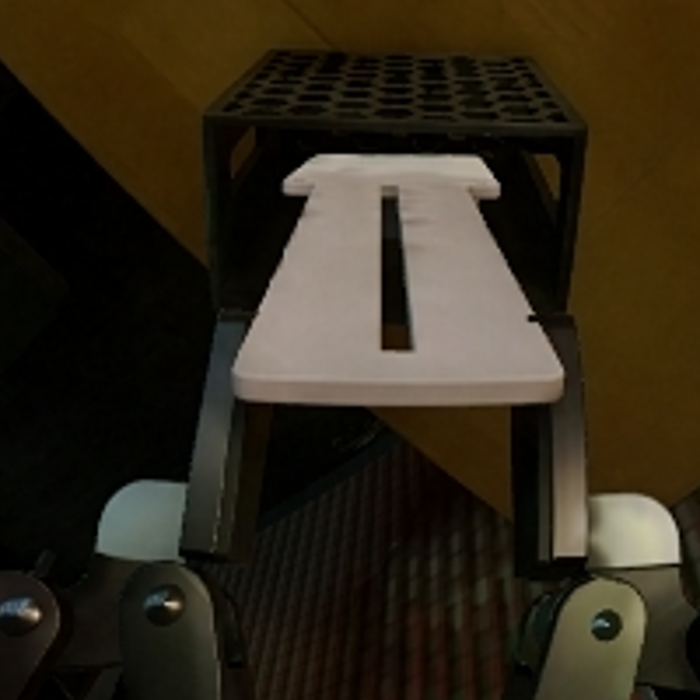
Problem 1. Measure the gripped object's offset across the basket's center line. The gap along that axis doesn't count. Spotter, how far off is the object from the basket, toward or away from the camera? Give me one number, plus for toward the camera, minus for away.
+10.6 mm
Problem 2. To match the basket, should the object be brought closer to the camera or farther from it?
Farther
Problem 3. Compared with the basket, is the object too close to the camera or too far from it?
Too close
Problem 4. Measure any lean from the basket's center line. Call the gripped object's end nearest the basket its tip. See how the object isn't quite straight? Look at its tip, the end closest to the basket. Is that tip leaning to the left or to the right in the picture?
Left
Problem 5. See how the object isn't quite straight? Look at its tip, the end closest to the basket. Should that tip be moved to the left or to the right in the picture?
Right
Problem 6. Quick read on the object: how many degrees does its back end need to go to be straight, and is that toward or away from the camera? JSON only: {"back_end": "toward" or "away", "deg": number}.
{"back_end": "away", "deg": 10}
